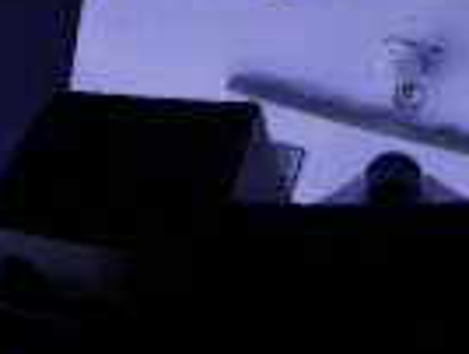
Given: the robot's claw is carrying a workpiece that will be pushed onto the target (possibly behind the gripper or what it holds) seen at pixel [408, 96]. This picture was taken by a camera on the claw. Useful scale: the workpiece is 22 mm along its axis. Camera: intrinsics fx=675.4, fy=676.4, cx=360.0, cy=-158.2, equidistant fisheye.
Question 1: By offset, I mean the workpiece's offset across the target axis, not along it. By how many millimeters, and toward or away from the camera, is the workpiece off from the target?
7 mm away from the camera.
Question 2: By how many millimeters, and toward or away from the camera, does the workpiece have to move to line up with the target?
7 mm toward the camera.
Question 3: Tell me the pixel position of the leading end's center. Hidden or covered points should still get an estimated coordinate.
[393, 175]
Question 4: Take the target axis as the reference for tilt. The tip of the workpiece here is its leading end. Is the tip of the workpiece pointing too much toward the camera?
No
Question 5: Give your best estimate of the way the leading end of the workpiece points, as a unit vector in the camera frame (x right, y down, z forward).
[0.03, -0.02, 1.00]
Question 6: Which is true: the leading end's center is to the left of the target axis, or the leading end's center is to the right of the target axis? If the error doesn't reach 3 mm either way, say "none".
left
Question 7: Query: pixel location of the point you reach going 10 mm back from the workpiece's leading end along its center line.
[394, 195]
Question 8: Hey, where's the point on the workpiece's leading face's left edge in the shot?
[364, 177]
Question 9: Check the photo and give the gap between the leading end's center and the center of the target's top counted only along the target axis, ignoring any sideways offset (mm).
26
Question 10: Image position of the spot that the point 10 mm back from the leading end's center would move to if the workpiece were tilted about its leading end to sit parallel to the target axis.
[394, 200]
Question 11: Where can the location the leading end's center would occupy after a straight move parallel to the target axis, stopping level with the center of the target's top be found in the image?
[391, 119]
